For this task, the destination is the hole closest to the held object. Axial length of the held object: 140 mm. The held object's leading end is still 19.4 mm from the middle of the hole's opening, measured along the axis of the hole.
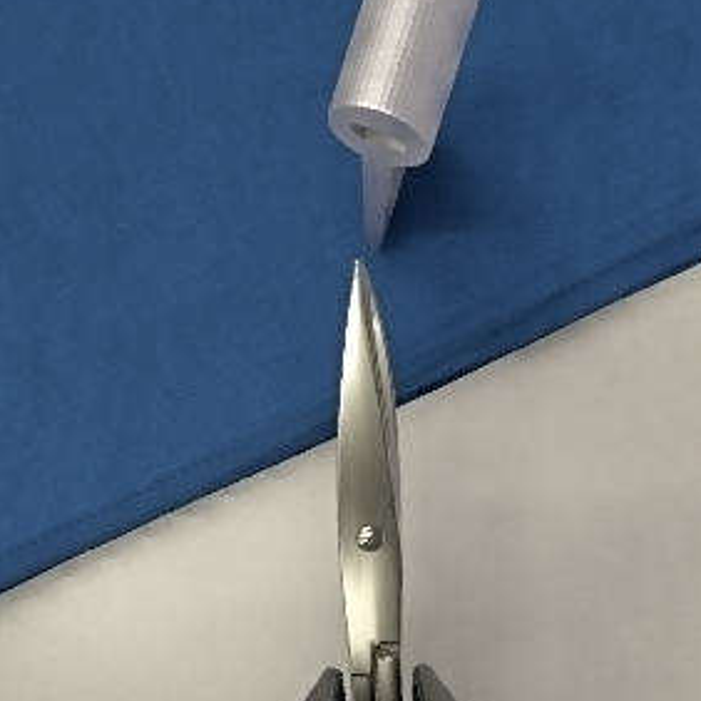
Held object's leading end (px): (359, 258)
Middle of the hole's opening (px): (378, 137)
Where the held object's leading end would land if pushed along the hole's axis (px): (395, 144)
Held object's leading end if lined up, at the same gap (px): (342, 252)
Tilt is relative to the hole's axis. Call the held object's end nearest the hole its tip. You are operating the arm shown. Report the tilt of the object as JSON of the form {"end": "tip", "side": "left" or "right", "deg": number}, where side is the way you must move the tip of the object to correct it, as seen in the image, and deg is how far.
{"end": "tip", "side": "right", "deg": 21}
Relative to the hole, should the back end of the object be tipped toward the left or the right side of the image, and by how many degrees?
Toward the left side, 21 degrees
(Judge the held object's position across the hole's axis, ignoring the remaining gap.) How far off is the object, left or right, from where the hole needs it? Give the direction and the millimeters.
3.0 mm right
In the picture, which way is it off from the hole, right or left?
right
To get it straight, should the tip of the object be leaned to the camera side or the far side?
Lean it 11° to the far side.
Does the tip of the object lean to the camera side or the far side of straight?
It leans to the camera side, by 11°.
